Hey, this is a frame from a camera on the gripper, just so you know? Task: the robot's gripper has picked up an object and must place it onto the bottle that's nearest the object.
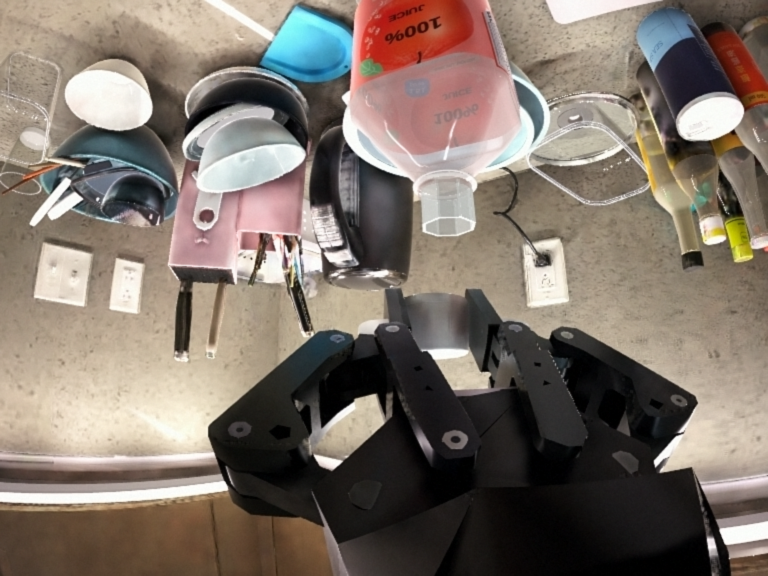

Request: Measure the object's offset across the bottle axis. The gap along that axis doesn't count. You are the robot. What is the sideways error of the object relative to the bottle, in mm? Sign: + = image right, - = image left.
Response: -9.6 mm

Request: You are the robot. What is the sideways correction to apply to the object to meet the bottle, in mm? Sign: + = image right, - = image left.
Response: +9.6 mm

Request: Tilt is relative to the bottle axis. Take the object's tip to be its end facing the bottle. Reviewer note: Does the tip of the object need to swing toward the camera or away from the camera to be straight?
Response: The tip needs to swing 5° toward the camera.

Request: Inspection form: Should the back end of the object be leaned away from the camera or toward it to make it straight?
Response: The back end should be leaned 5° away from the camera.

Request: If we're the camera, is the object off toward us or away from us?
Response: toward us
